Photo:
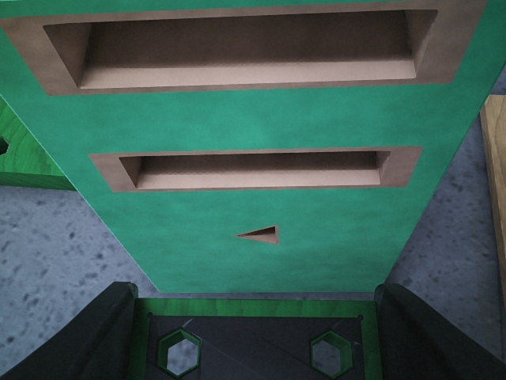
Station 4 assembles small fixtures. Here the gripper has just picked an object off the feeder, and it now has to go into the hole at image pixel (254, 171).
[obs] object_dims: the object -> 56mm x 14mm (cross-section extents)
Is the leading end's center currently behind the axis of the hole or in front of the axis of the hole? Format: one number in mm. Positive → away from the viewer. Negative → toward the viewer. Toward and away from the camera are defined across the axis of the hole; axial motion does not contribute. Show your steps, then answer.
Leading end at [255, 305], hole at [254, 171]
Gap along the axis ≈ 23.1 mm
Pushed straight in, it lands at [255, 218]
Its miss has a component of 46.7 px away from the viewer
Scale that way ≈ 1.85 px/mm
Offset = 46.7 / 1.85 = 25.2 mm
Answer: 25.2

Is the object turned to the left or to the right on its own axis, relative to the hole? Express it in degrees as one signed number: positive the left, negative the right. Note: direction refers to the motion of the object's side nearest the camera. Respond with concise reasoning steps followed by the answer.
Across its leading end, its midline runs from [139, 303] to [369, 306]
Matched to the hole, that would run from [141, 305] to [371, 304]
So it's rolled about 5° to the right
Answer: -5

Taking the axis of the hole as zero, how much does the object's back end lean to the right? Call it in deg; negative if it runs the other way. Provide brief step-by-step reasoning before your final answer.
Leading end at [255, 305]
10 mm back along its center line: [254, 347]
If it were straight, that would be at [254, 347]
The difference has a component of 0.2 px to the right
At about 4.26 px/mm, that's 0.2 / 4.26 = 0.0 mm
Its back end leans asin(0.0 / 10) = 0° that way
Answer: 0

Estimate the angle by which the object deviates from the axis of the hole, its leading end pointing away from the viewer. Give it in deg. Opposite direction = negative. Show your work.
Leading end at [255, 305]
10 mm back along its center line: [254, 347]
If it were straight, that would be at [254, 347]
The difference has a component of 0.4 px away from the viewer
At about 0.78 px/mm, that's 0.4 / 0.78 = 0.5 mm
Its back end leans asin(0.5 / 10) = 3° that way, so its leading end points toward the viewer
Answer: -3

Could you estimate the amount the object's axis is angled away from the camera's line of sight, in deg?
78°

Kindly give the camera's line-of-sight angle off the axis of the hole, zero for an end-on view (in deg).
61°

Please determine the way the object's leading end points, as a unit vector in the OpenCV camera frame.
[0.01, -0.91, 0.41]
